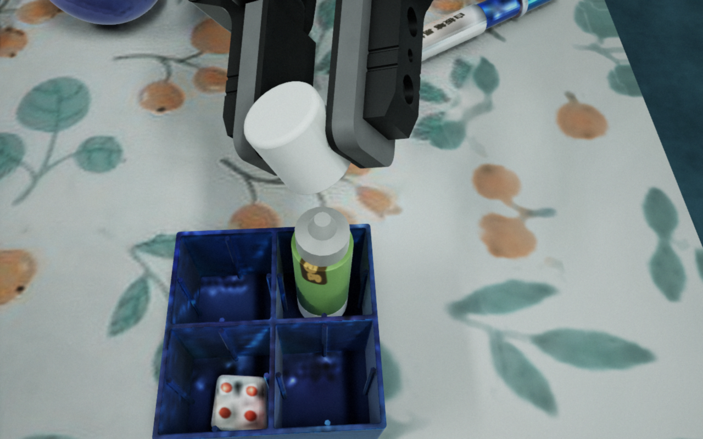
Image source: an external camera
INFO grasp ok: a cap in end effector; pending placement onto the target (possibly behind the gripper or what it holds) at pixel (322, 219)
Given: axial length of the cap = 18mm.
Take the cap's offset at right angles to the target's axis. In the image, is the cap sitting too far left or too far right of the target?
Left
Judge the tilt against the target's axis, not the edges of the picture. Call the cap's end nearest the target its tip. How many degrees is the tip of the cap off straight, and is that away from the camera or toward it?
7°, toward the camera
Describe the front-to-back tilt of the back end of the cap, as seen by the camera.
Leaning away from the camera
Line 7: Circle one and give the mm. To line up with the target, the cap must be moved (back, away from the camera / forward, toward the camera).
Forward, toward the camera, 3.1 mm
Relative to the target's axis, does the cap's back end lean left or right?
left
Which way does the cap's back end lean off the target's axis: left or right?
left
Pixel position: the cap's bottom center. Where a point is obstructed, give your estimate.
(317, 163)
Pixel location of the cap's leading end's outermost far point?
(319, 134)
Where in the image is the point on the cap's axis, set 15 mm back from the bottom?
(286, 121)
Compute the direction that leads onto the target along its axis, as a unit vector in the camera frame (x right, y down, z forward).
[-0.05, 0.48, 0.88]
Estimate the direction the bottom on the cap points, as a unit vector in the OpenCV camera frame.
[0.40, 0.52, 0.76]
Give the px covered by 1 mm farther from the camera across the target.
3.3
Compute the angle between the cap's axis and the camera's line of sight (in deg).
47°
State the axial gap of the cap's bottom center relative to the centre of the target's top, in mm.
21.4 mm
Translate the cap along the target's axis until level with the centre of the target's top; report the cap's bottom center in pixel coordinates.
(318, 209)
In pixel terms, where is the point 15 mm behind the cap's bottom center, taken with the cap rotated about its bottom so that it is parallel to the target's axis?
(317, 122)
